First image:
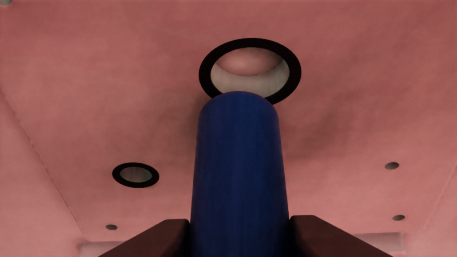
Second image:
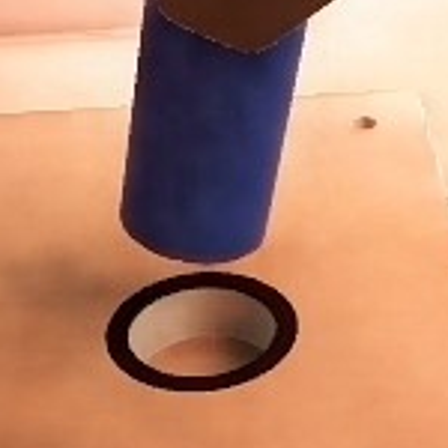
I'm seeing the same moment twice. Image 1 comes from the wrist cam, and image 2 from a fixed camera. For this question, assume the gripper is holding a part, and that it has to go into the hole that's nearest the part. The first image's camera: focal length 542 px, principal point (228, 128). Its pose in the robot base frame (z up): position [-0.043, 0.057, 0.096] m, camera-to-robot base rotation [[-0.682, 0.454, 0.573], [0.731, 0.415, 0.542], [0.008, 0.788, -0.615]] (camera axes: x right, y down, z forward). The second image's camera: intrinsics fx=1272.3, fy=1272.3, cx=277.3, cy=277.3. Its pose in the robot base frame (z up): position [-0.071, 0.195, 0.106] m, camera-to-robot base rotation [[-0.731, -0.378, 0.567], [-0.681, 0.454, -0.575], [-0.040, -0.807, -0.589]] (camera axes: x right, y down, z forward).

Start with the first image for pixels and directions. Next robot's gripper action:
Tilt the part's tail end 12 deg away from the camera, pivoting on its leading end. Shift the part 3 mm right. Then push it straight in.
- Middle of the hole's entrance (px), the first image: (249, 76)
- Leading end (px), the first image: (238, 122)
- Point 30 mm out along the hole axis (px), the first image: (255, 196)
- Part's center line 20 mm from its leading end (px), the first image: (239, 195)
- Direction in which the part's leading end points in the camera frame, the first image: [0.00, -0.64, 0.77]
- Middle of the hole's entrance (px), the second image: (201, 328)
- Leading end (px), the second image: (192, 224)
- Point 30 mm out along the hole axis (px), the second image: (179, 96)
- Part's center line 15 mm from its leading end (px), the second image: (211, 105)
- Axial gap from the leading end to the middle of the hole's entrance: 13 mm
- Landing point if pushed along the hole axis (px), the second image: (201, 313)
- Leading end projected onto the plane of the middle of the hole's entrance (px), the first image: (237, 77)
